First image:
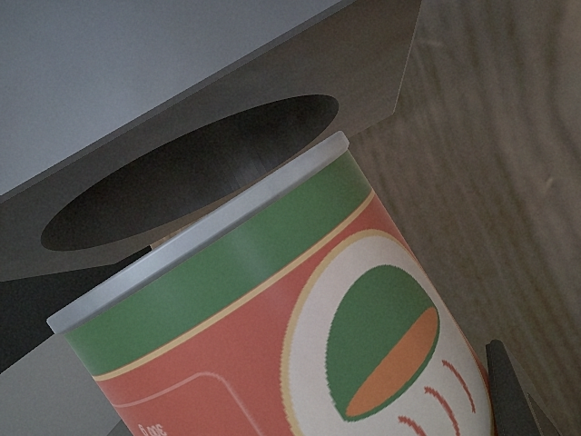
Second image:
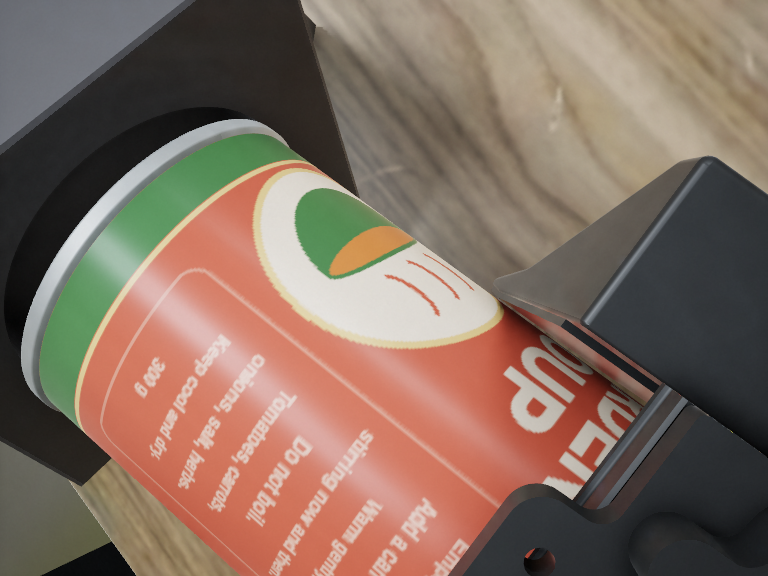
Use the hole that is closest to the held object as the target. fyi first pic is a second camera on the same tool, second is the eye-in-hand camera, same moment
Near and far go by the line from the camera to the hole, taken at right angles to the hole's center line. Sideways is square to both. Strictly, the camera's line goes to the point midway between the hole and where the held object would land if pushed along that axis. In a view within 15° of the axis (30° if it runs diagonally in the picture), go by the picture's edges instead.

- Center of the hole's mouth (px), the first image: (200, 179)
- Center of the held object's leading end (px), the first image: (200, 220)
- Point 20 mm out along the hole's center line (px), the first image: (241, 261)
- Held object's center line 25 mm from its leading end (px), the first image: (267, 321)
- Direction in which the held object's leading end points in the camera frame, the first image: [-0.54, -0.84, -0.08]
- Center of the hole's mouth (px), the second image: (162, 255)
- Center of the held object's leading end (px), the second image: (168, 267)
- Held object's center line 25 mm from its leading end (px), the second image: (262, 344)
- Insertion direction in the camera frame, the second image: [-0.71, -0.57, 0.42]
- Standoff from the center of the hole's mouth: 9.1 mm
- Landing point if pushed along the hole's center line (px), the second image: (141, 242)
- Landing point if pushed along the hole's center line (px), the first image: (180, 181)
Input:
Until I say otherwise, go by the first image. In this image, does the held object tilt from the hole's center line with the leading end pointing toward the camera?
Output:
Yes
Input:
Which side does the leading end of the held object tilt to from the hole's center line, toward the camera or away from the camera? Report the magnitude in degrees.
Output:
Toward, 8 degrees
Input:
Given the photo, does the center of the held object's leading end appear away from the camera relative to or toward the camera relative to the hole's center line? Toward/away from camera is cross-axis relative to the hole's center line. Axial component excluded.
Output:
Toward
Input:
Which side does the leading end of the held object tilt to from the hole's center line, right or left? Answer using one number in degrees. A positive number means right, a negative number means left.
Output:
-7
